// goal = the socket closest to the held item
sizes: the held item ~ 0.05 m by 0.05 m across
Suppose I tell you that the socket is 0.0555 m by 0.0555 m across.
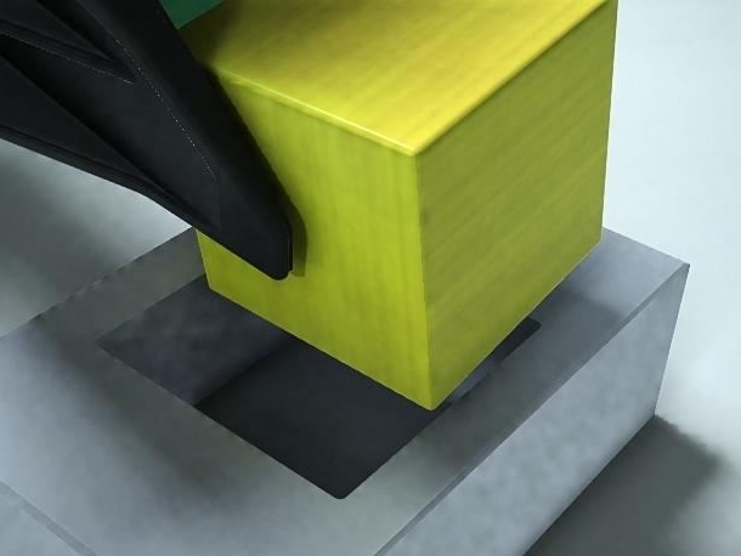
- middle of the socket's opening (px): [322, 333]
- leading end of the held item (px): [405, 265]
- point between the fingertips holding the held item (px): [423, 161]
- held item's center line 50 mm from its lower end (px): [386, 14]
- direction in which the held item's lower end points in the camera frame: [0.08, 0.73, 0.68]
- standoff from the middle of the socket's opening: 0.7 cm
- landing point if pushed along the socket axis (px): [403, 297]

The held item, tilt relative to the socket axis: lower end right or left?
right

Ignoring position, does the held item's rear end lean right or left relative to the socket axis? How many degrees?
left, 6 deg

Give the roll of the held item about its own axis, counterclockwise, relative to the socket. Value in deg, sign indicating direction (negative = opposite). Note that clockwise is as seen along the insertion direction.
-1

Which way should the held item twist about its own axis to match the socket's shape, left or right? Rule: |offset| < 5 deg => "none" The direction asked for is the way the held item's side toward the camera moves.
none

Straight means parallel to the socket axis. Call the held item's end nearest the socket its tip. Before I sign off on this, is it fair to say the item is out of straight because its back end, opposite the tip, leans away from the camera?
No

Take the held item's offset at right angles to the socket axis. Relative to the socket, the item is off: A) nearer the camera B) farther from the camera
B

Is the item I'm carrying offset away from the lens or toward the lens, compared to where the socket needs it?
It's offset away from the lens.

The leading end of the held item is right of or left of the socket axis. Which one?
right

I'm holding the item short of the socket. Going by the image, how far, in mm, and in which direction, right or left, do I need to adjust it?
14 mm, left
